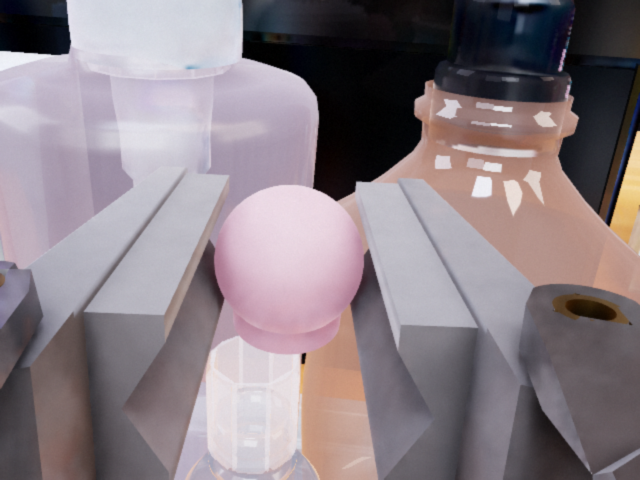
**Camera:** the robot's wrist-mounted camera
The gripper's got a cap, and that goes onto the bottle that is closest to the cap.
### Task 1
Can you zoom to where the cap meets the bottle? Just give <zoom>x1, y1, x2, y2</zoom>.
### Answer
<zoom>60, 80, 430, 450</zoom>
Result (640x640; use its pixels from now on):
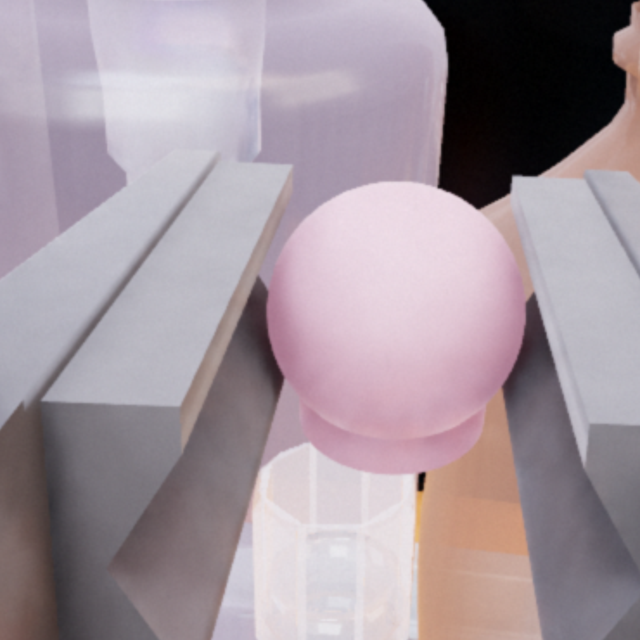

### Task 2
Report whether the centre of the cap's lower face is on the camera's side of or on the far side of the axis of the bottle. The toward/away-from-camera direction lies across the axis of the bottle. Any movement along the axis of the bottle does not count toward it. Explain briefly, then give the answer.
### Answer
Leading end at (392,415), bottle at (336,481)
Gap along the axis ≈ 10.7 mm
Pushed straight on, it lands at (389,498)
Its miss has a component of 15.9 px towards the camera
Scale that way ≈ 5.56 px/mm
Offset = 15.9 / 5.56 = 2.9 mm
Answer: Camera's side

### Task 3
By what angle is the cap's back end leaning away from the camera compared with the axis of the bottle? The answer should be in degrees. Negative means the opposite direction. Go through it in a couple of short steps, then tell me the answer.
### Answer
If it were straight, the cap would be seen about 57° from end-on
It's seen about 52° from end-on
Its back end leans 57 - 52 = 5° towards the camera, so its leading end points away from the camera
Answer: -5
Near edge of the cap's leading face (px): (392,476)
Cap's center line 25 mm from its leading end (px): (402,201)
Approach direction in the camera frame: [-0.06, 0.90, 0.43]
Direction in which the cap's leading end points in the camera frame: [-0.06, 0.86, 0.51]
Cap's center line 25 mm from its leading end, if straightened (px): (400,192)
